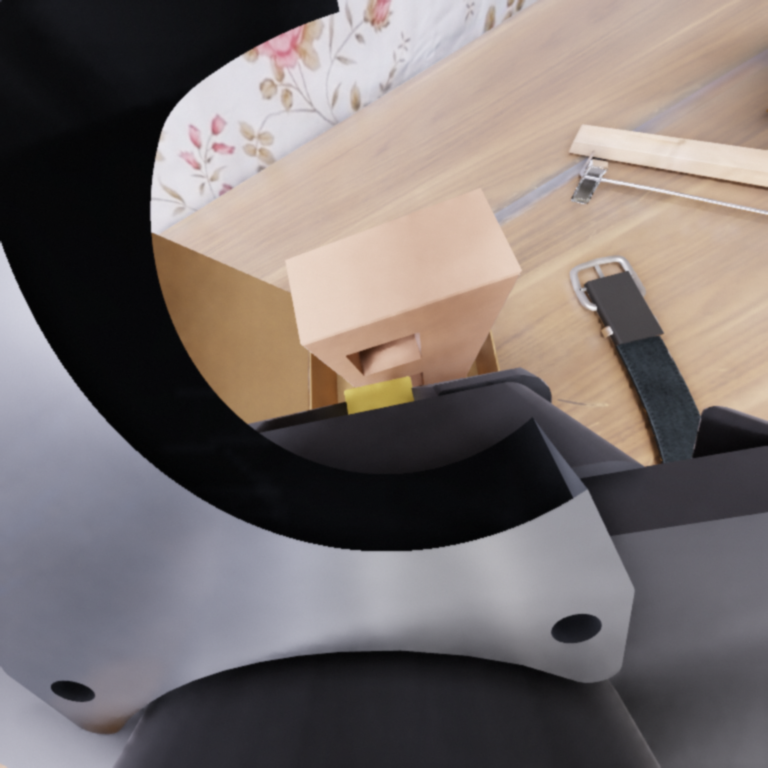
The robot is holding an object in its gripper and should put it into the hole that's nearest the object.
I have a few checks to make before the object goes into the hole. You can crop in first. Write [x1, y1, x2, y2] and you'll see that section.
[260, 260, 430, 430]
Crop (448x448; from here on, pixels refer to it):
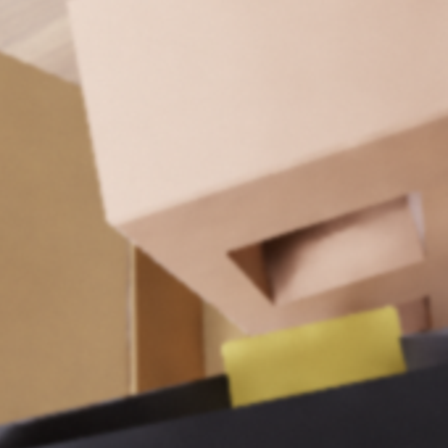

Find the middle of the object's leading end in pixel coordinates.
(318, 338)

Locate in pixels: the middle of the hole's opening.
(337, 256)

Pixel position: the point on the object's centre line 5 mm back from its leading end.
(323, 365)

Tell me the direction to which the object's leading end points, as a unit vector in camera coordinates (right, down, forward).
[-0.19, -0.96, 0.21]

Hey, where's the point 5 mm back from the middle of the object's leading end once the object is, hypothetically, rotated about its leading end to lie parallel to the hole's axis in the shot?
(324, 364)

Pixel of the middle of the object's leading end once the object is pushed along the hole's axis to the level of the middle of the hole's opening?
(301, 275)

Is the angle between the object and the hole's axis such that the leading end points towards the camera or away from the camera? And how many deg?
Towards, 4 degrees

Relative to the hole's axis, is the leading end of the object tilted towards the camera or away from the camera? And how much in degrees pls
Towards, 4 degrees

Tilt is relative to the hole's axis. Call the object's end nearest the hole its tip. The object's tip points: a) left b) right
b

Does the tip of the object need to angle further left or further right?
Further left

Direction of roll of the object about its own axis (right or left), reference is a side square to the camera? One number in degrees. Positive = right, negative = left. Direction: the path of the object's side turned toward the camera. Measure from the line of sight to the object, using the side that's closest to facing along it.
-5

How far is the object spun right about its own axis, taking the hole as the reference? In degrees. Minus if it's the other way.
3

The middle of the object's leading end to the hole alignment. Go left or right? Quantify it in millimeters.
Right, 7.4 mm

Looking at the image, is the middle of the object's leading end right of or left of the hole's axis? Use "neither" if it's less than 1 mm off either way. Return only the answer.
Left

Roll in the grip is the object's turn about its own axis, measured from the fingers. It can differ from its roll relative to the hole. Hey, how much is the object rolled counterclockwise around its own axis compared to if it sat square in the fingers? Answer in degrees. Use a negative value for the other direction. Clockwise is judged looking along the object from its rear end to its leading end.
0

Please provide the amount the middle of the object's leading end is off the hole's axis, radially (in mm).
8.6 mm
